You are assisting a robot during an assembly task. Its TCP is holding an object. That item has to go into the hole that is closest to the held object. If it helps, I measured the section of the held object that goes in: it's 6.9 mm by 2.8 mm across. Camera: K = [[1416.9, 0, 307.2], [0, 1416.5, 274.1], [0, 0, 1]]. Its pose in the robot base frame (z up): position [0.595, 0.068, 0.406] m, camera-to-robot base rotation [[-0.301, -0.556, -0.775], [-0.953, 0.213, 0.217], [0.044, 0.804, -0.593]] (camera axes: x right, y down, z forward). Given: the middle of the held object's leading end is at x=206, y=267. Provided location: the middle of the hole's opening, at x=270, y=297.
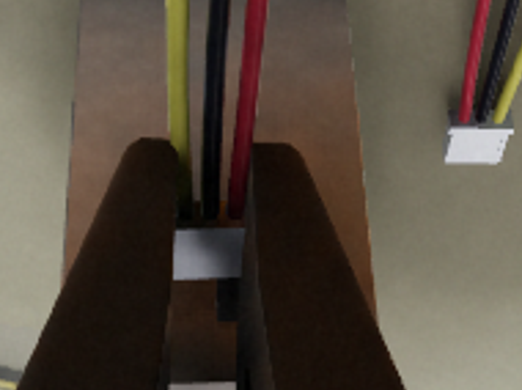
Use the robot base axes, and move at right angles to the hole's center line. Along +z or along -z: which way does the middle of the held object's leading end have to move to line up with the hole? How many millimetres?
-z, 1.3 mm

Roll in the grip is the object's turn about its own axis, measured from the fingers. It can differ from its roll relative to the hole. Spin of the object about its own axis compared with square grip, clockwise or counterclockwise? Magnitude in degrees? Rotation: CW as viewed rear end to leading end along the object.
Counterclockwise, 5 degrees
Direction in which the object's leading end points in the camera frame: [-0.10, 0.60, 0.80]
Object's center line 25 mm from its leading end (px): x=224, y=24

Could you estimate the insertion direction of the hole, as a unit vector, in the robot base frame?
[-0.94, 0.34, 0.00]
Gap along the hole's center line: 5.9 mm

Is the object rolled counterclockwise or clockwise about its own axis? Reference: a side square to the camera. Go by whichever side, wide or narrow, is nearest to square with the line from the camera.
Counterclockwise
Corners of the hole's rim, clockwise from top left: x=215, y=274, x=323, y=272, x=326, y=319, x=216, y=322
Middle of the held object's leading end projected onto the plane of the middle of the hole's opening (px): x=207, y=311

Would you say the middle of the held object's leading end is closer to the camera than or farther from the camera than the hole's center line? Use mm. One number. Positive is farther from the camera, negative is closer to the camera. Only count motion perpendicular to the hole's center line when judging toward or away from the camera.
-1.4

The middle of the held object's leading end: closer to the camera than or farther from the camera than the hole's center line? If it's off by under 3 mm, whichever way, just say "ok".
ok

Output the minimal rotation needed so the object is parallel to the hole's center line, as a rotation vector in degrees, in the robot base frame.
[0, 0, 4]

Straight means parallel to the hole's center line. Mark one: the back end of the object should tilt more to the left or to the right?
left

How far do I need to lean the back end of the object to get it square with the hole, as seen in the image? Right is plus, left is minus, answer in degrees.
-4°
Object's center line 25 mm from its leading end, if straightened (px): x=197, y=24

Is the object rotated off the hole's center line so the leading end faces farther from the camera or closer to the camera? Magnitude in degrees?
0 degrees

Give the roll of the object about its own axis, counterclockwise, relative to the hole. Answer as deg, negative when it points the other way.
4

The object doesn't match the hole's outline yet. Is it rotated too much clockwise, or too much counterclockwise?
It's rotated too much counterclockwise.
